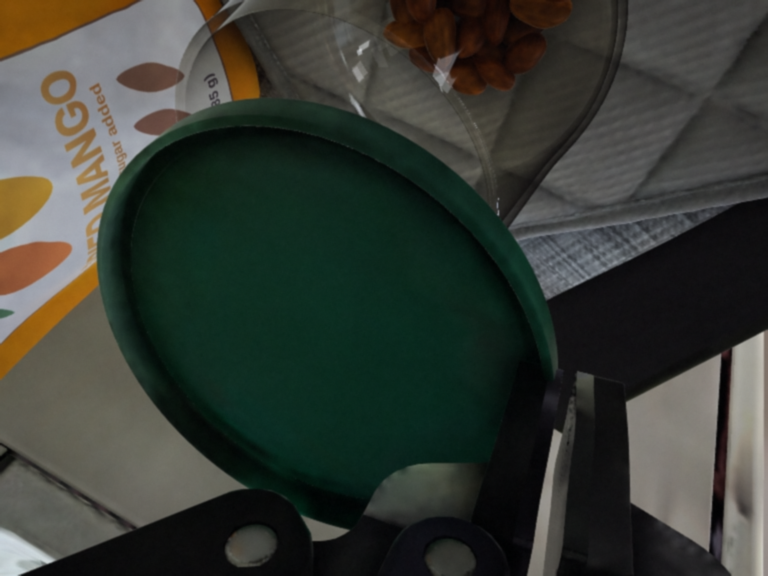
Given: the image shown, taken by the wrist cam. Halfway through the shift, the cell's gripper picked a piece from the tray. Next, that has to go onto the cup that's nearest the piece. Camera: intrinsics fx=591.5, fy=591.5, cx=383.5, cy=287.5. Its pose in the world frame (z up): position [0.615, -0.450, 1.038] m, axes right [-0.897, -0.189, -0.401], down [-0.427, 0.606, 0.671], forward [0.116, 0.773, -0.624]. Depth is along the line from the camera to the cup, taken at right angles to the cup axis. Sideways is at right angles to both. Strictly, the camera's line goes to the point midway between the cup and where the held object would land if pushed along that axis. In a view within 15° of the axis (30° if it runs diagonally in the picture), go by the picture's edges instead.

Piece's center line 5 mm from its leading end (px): [302, 358]
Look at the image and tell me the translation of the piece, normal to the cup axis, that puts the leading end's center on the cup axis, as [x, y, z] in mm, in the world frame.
[12.2, -16.2, 0.0]
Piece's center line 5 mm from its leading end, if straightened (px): [302, 362]
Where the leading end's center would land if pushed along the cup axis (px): [366, 262]
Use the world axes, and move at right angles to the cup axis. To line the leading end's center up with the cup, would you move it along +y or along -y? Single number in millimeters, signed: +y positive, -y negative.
-16
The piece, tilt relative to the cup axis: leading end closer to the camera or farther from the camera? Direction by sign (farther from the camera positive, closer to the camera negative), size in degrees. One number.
12
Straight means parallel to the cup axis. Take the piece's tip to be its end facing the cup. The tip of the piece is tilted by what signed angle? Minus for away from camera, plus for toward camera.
-12°
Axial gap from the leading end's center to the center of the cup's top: 24 mm
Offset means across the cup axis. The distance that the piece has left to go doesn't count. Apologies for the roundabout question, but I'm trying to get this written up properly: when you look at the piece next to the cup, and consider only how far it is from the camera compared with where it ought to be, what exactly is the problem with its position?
It's too far from the camera
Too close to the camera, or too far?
Too far.
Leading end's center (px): [314, 342]
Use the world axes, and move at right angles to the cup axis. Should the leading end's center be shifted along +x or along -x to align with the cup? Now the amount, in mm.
+x, 12 mm
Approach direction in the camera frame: [0.40, -0.67, 0.62]
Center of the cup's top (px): [325, 183]
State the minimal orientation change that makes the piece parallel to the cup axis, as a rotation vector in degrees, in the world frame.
[-13, 0, 0]
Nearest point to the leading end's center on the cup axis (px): [261, 260]
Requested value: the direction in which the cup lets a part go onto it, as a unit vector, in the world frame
[0.00, 0.00, -1.00]
